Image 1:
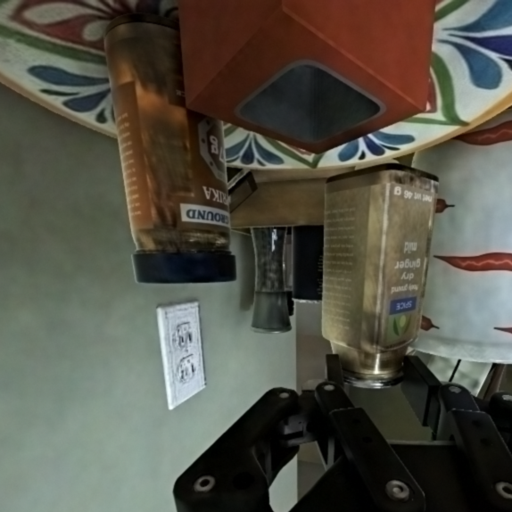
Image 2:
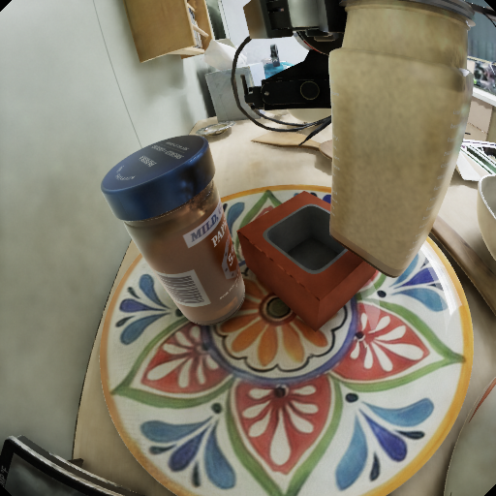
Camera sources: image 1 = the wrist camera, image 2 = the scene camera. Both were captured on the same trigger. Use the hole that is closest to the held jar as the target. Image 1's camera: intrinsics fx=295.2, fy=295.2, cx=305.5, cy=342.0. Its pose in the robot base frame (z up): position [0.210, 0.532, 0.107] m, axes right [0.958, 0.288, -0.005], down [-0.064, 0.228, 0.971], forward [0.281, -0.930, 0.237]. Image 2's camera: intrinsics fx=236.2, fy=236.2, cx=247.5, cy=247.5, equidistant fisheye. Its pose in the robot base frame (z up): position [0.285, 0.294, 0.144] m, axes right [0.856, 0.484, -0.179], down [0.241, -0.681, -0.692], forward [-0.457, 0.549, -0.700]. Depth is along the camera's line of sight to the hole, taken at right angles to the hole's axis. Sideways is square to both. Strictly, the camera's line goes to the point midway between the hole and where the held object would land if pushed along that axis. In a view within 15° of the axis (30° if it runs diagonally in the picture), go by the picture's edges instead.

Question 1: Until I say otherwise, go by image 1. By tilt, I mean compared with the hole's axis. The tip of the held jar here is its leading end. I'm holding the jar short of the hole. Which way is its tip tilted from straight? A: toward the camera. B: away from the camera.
A

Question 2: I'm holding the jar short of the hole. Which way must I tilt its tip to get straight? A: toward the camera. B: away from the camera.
B

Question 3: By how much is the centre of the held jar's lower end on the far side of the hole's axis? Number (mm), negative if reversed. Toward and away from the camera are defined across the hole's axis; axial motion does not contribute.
23.3

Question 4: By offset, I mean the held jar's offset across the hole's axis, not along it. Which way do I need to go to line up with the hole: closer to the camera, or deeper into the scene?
Closer to the camera.

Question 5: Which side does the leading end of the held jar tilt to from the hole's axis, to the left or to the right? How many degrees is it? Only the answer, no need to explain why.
Right, 1 degree
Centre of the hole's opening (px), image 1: (309, 111)
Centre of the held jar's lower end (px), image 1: (381, 177)
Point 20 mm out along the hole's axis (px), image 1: (308, 165)
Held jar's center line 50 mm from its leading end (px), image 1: (373, 280)
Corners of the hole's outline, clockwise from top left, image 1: (232, 113), (304, 57), (387, 109), (312, 143)
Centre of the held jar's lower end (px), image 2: (381, 233)
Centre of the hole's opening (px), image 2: (312, 233)
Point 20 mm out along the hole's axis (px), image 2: (312, 207)
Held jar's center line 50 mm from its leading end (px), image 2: (401, 142)
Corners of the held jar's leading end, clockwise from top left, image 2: (323, 235), (368, 196), (430, 232), (395, 285)
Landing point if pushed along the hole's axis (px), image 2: (373, 258)
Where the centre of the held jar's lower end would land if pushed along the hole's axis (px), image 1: (384, 133)

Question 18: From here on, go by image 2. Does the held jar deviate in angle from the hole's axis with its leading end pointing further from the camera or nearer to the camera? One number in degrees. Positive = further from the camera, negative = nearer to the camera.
4

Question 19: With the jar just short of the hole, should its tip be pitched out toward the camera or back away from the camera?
Out toward the camera
